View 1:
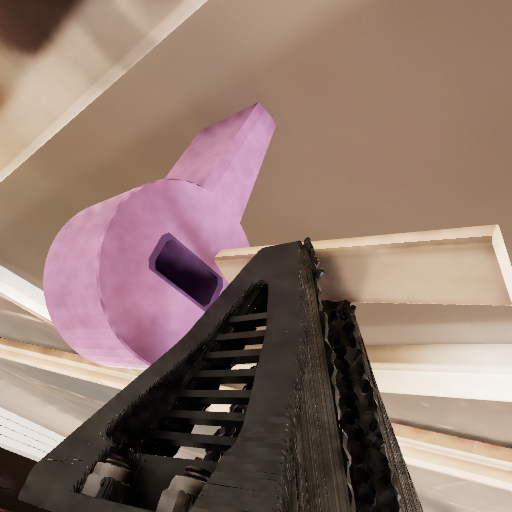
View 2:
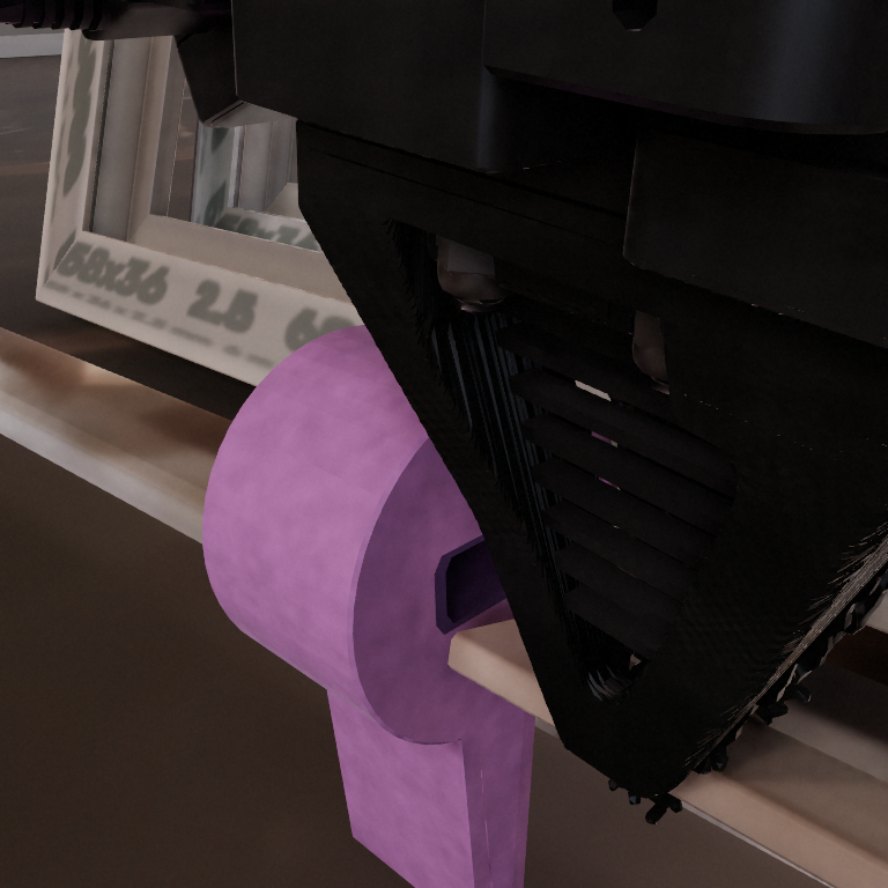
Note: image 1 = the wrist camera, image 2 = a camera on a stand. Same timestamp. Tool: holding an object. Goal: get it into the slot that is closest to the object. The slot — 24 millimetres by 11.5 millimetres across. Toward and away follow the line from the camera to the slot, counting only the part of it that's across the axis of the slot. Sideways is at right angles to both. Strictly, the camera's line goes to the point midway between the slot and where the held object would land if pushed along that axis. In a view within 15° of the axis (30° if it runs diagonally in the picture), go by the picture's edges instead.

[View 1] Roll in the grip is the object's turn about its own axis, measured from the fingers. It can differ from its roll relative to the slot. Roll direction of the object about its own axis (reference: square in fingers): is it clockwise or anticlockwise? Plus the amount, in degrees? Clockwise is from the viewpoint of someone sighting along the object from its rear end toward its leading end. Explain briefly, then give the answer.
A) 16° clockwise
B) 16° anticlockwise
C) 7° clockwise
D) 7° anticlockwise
Across its leading end, its midline runs from (218, 253) to (245, 296)
Square in the fingers, that would run from (214, 259) to (249, 290)
So it's rolled about 16° clockwise
Final answer: A

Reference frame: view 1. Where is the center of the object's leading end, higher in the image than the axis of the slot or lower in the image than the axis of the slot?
lower

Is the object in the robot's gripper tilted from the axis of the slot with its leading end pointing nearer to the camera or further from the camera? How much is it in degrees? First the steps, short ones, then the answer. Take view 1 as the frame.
If it were straight, the object would be seen about 43° from end-on
It's seen about 43° from end-on
Its rear end leans 43 - 43 = 0°
Final answer: 0°

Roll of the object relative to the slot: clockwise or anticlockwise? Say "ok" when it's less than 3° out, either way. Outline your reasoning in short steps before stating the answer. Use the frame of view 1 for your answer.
Across its leading end, its midline runs from (218, 253) to (245, 296)
Matched to the slot, that would run from (214, 258) to (249, 290)
So it's rolled about 15° clockwise
Final answer: clockwise

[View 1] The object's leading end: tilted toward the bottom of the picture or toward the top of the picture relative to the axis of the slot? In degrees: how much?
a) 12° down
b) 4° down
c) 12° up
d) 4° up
d

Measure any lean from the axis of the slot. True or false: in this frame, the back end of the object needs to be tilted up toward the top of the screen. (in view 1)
True

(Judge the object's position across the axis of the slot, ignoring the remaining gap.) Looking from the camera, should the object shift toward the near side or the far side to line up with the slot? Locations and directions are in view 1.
Near side
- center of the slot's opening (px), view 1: (188, 273)
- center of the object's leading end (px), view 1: (232, 275)
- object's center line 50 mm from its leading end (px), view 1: (370, 270)
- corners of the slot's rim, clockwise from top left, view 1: (168, 236), (220, 279), (206, 309), (152, 266)
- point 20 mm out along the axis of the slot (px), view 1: (230, 267)
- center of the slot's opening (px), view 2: (500, 563)
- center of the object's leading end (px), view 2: (494, 640)
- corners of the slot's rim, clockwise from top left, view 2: (445, 560), (551, 504), (550, 566), (447, 626)
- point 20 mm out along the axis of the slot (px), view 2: (604, 612)
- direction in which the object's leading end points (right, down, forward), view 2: [-0.67, -0.23, 0.70]
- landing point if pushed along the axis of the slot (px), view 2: (455, 619)
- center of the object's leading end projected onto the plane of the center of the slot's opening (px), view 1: (216, 277)
